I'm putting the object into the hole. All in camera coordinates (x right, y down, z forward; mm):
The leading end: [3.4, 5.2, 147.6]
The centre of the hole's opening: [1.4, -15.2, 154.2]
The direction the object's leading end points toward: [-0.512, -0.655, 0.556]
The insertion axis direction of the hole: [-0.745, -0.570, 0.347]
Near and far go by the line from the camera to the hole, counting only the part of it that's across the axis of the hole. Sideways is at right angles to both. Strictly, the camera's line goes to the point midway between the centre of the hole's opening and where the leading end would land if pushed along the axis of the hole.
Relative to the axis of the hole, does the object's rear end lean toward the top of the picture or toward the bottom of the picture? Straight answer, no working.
Down
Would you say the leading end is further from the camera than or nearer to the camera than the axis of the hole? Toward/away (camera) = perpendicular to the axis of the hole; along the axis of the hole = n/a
Nearer
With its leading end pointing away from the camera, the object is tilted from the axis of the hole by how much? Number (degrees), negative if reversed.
15
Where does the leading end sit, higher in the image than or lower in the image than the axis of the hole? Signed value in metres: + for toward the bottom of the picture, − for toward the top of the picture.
0.0149
